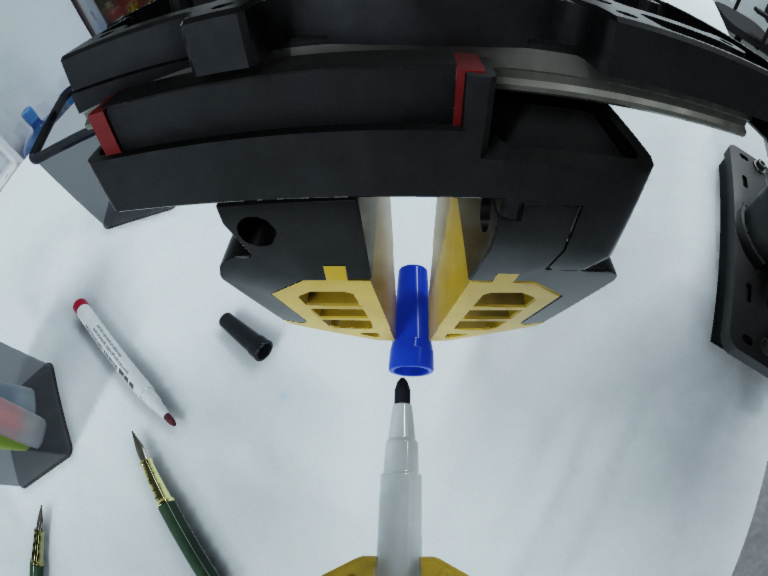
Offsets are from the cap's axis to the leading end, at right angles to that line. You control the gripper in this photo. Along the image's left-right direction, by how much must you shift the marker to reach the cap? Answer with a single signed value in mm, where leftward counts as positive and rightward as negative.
-3 mm

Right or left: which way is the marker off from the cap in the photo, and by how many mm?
Left, 3 mm

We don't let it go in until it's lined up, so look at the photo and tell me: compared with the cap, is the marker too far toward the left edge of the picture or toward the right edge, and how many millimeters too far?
Toward the left edge, 3 mm

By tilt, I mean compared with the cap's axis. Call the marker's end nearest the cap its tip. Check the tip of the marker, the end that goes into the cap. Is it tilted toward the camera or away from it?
Away from it

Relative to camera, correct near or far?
Far

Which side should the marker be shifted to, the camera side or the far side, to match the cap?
The far side, 2 mm.
